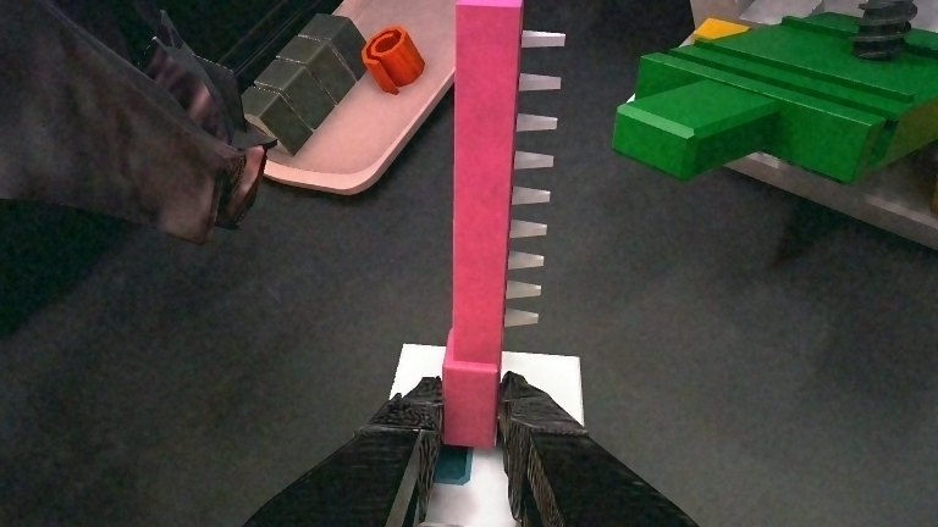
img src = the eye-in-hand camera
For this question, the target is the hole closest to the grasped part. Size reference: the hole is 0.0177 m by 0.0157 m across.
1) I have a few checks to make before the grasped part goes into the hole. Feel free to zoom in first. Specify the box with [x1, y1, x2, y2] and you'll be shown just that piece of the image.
[350, 177, 700, 527]
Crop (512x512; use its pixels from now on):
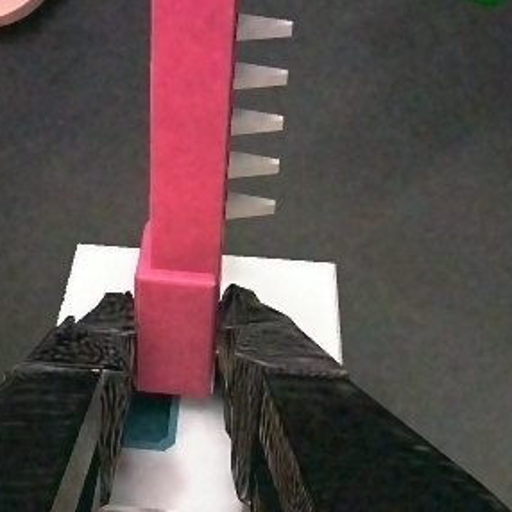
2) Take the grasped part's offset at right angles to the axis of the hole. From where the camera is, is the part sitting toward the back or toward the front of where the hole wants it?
back
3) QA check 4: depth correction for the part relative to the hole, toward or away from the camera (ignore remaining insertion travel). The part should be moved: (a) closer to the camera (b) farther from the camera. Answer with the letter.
a
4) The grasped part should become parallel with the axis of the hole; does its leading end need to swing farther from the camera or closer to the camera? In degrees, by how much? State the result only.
farther, 1°
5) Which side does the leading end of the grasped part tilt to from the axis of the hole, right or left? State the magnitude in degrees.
0°
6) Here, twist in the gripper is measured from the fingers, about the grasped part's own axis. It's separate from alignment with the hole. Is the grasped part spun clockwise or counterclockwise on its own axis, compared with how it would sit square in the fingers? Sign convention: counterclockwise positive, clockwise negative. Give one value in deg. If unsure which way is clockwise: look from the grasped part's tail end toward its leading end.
-5
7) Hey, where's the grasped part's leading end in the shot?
(177, 364)
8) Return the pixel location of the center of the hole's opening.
(122, 392)
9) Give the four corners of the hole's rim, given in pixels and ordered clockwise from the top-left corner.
(81, 346), (177, 354), (166, 443), (61, 434)
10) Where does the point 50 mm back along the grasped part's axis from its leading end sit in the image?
(185, 95)
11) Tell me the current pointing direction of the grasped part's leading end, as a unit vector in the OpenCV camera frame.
[-0.02, 0.84, 0.54]
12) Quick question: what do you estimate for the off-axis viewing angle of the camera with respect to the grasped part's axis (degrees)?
44°
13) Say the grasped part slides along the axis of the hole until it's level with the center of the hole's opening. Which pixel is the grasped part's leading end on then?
(176, 374)
